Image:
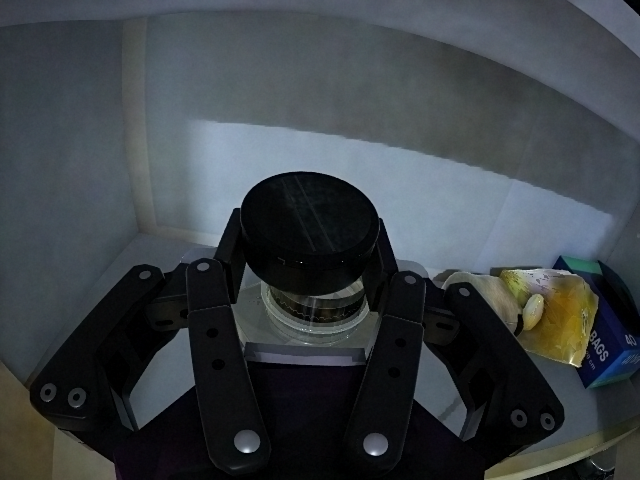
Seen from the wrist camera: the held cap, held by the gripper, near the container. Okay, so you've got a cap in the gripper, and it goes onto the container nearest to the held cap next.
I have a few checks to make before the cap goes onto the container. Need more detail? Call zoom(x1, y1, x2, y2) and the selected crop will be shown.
zoom(150, 100, 430, 380)
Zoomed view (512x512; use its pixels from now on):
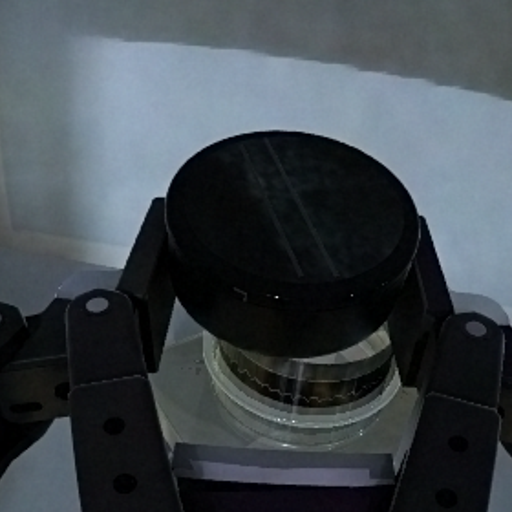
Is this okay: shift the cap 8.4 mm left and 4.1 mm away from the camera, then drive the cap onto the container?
No. That move goes the wrong way. Swing the cap's upper end 11° away from the camera, pivoting on its leading end. Move the cap 8.4 mm right and 4.1 mm away from the camera. Then slide it straight on.
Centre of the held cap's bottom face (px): (285, 262)
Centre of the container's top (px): (314, 299)
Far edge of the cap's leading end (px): (300, 190)
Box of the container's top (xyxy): [218, 245, 407, 369]
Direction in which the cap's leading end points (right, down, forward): [-0.14, 0.69, 0.71]
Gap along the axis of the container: 12.7 mm
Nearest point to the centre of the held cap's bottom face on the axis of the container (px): (322, 258)
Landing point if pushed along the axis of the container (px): (279, 303)
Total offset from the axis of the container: 9.3 mm
